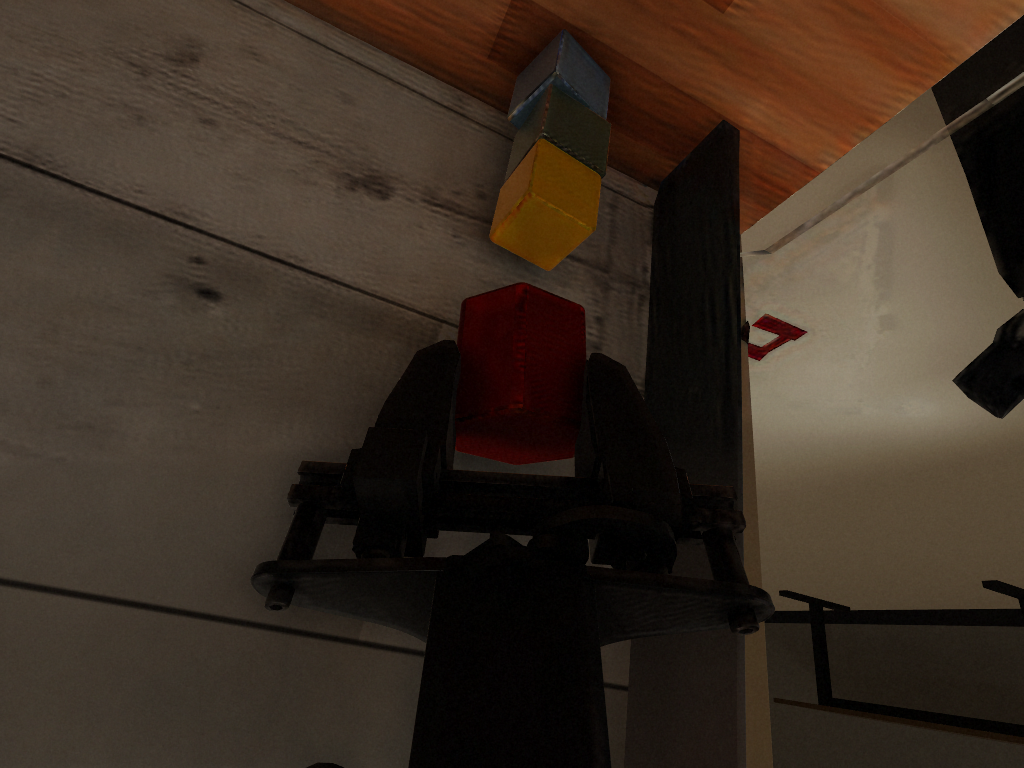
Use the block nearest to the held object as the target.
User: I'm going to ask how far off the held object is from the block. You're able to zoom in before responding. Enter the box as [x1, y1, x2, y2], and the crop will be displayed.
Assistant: [360, 120, 740, 500]
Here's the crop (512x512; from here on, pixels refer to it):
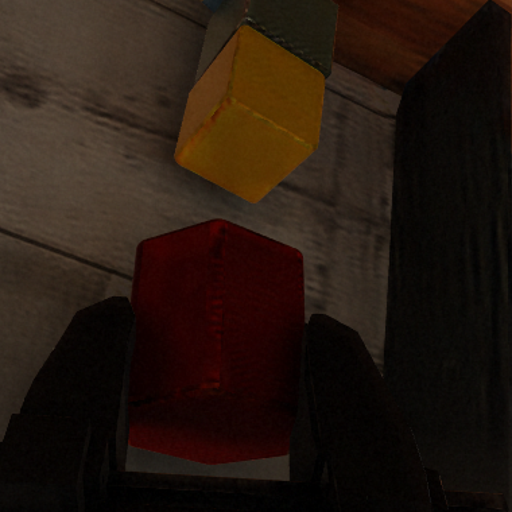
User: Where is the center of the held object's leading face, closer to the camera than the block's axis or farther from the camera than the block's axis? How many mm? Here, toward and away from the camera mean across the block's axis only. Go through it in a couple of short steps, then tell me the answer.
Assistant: Leading end at (218, 272), block at (242, 157)
Gap along the axis ≈ 41.7 mm
Pushed straight on, it lands at (241, 143)
Its miss has a component of 13.5 px closer to the camera
Scale that way ≈ 2.7 px/mm
Offset = 13.5 / 2.7 = 5.0 mm
So: Closer, 5.0 mm
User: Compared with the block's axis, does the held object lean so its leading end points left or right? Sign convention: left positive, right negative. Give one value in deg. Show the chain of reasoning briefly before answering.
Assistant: Leading end at (218, 272)
30 mm back along its center line: (213, 387)
If it were straight, that would be at (197, 386)
The difference has a component of 15.5 px right
At about 4.6 px/mm, that's 15.5 / 4.6 = 3.4 mm
Its tail end leans asin(3.4 / 30) = 7° that way, so its leading end points left
So: 7
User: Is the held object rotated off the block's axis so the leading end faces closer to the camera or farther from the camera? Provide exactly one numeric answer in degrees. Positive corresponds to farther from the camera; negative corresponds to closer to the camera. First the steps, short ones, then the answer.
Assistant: Leading end at (218, 272)
30 mm back along its center line: (213, 387)
If it were straight, that would be at (197, 386)
The difference has a component of 0.9 px closer to the camera
At about 1.94 px/mm, that's 0.9 / 1.94 = 0.5 mm
Its tail end leans asin(0.5 / 30) = 1° that way, so its leading end points farther from the camera
So: 1
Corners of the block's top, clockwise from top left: (226, 98), (317, 151), (256, 206), (172, 163)
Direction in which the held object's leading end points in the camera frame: [0.04, -0.88, 0.47]
